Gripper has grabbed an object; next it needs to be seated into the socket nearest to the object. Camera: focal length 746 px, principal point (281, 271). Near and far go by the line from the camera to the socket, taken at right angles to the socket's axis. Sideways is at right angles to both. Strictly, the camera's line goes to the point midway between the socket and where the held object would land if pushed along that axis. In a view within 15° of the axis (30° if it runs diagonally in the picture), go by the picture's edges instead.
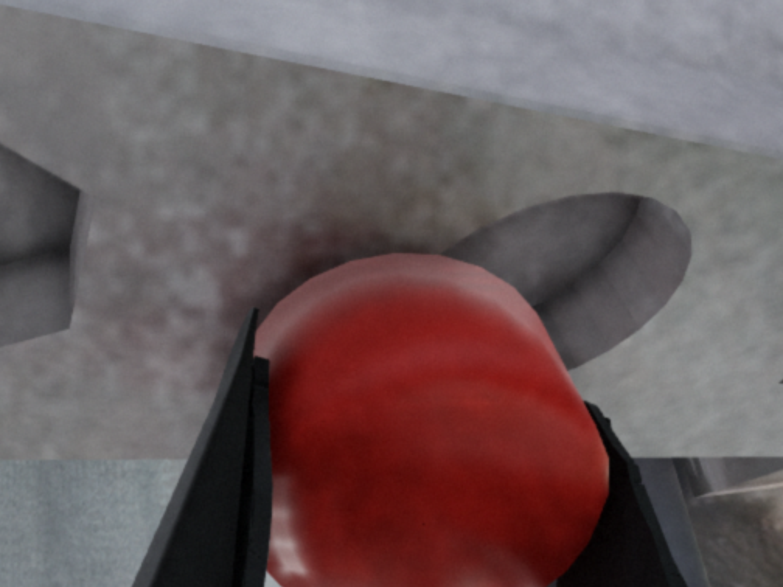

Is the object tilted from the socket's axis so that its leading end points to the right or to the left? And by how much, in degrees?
right, 2°
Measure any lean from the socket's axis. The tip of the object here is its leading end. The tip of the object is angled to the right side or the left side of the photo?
It is angled to the right side.
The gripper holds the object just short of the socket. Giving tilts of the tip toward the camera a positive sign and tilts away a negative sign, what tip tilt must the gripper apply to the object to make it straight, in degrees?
+21°
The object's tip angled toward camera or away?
away
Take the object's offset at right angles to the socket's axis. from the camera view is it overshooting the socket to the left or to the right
to the left
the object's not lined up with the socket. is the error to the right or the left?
to the left
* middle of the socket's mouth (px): (535, 307)
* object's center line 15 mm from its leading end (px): (419, 501)
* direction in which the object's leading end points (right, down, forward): [0.00, -0.52, 0.86]
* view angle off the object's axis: 41°
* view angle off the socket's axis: 59°
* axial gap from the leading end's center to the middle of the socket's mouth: 5.8 mm
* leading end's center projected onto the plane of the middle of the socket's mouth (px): (380, 340)
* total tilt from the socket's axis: 21°
